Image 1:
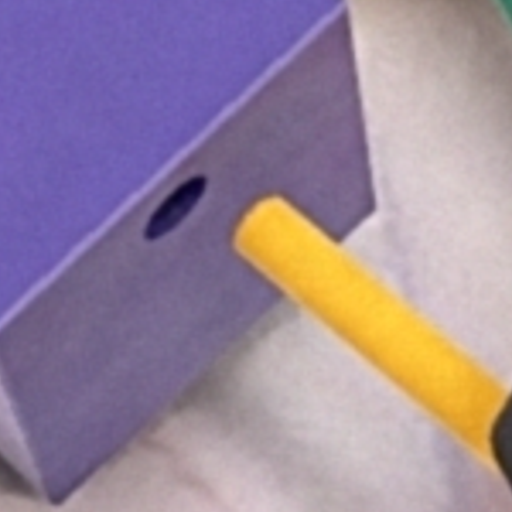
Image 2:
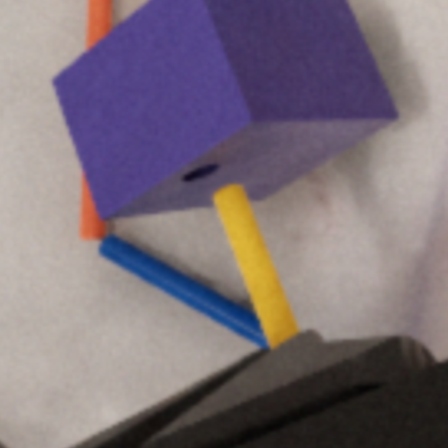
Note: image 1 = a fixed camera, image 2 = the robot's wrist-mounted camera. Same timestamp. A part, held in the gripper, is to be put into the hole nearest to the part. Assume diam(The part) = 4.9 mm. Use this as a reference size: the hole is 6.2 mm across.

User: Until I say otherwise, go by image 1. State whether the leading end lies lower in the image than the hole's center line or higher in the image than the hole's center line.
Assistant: Higher
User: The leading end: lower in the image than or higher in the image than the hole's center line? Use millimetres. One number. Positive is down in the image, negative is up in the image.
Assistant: -3.2
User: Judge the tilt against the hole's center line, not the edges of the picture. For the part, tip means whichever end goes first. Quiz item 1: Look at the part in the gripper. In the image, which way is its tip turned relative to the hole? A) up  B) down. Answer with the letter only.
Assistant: B
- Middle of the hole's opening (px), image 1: [175, 207]
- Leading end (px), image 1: [254, 220]
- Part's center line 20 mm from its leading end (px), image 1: [463, 397]
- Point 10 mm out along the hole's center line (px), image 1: [274, 302]
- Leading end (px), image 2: [227, 190]
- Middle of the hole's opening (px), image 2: [200, 172]
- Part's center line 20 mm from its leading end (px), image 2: [274, 313]
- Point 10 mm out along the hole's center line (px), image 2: [223, 232]
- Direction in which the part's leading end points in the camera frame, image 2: [-0.38, -0.86, 0.33]
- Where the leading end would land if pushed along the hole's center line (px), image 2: [216, 163]
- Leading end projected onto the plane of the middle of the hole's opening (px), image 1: [209, 178]
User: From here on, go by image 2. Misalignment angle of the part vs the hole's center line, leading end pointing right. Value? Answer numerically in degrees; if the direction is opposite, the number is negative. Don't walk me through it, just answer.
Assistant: 0.0
